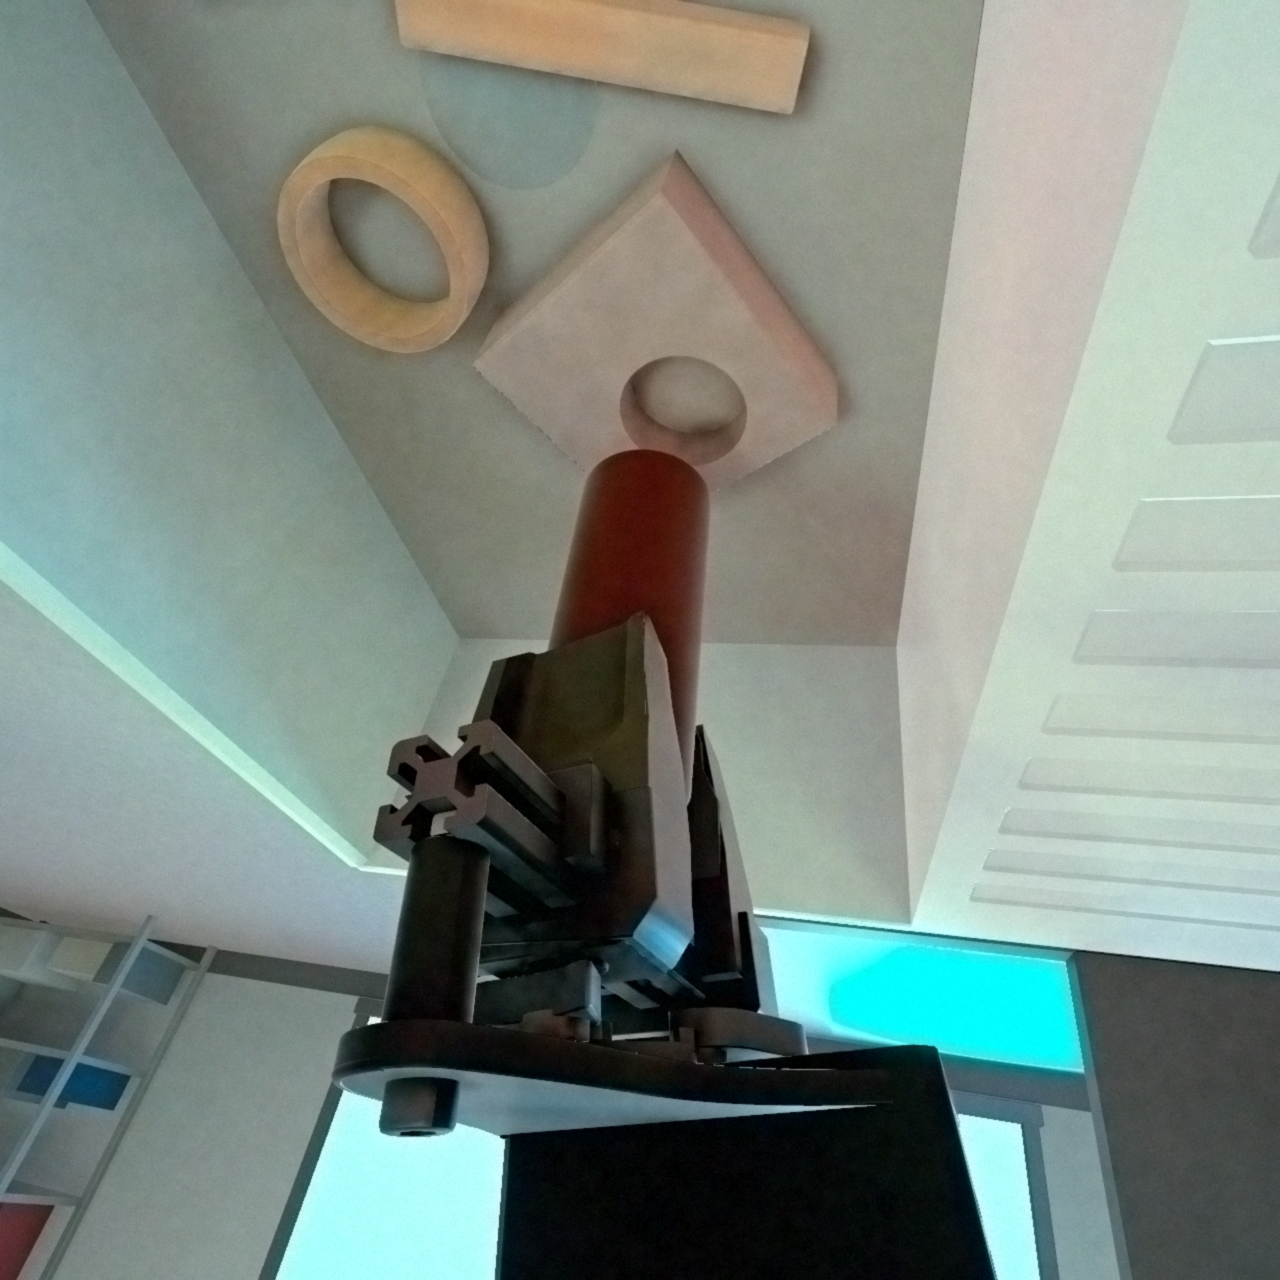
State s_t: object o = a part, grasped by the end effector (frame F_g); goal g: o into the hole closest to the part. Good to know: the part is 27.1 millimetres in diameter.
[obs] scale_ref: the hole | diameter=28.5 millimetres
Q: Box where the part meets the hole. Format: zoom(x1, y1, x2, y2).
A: zoom(500, 220, 910, 630)
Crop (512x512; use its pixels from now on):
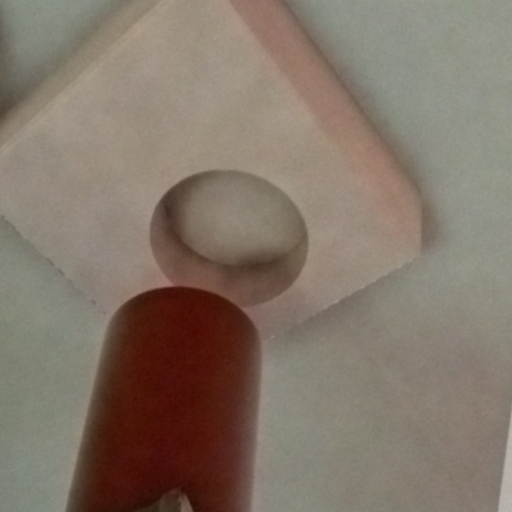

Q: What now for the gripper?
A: Tilt the part's tail end 4° left, pivoting on its leading end. Move the part 3 mm right and 7 mm toward the camera. Then guide it straight in.

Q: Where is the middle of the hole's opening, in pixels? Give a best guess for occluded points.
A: x=228, y=243

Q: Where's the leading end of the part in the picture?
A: x=183, y=348

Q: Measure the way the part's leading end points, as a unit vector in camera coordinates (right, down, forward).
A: [0.11, -0.80, 0.59]

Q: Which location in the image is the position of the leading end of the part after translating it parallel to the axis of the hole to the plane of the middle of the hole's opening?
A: x=203, y=269
